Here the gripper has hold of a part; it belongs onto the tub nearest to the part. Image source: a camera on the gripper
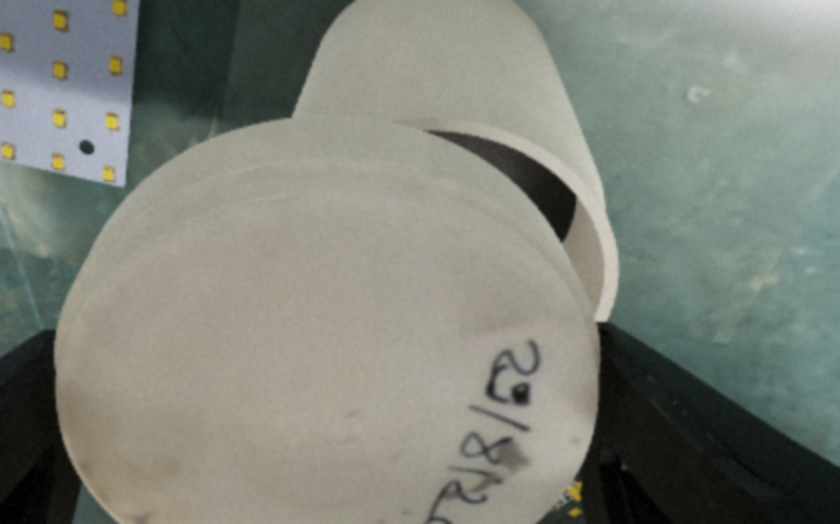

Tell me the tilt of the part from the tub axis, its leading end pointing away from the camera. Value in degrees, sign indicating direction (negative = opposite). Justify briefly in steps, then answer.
Leading end at (328, 329)
10 mm back along its center line: (327, 390)
If it were straight, that would be at (317, 389)
The difference has a component of 0.6 px toward the camera
At about 6.28 px/mm, that's 0.6 / 6.28 = 0.1 mm
Its rear end leans asin(0.1 / 10) = 1° that way, so its leading end points away from the camera
So: 1

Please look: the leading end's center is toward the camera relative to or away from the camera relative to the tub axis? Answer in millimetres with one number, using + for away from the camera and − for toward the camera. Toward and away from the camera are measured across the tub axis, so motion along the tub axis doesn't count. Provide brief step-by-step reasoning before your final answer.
Leading end at (328, 329), tub at (430, 278)
Gap along the axis ≈ 15.7 mm
Pushed straight on, it lands at (341, 255)
Its miss has a component of 14.2 px toward the camera
Scale that way ≈ 5.47 px/mm
Offset = 14.2 / 5.47 = 2.6 mm
So: -2.6

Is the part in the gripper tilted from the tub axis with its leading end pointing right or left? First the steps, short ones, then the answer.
Leading end at (328, 329)
10 mm back along its center line: (327, 390)
If it were straight, that would be at (317, 389)
The difference has a component of 9.9 px right
At about 8.54 px/mm, that's 9.9 / 8.54 = 1.2 mm
Its rear end leans asin(1.2 / 10) = 7° that way, so its leading end points left
So: Left

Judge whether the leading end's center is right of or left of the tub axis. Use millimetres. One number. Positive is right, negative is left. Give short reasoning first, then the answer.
Leading end at (328, 329), tub at (430, 278)
Gap along the axis ≈ 15.7 mm
Pushed straight on, it lands at (341, 255)
Its miss has a component of 91.0 px left
Scale that way ≈ 6.81 px/mm
Offset = 91.0 / 6.81 = 13.4 mm
So: -13.4

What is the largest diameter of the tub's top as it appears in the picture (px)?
364 px

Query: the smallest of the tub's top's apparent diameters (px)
292 px

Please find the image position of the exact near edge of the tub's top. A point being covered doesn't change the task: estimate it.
(449, 117)

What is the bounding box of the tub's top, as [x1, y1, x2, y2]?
[256, 116, 617, 411]

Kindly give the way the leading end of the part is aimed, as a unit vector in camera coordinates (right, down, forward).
[0.00, -0.42, 0.91]

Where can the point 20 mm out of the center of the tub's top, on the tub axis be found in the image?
(430, 382)
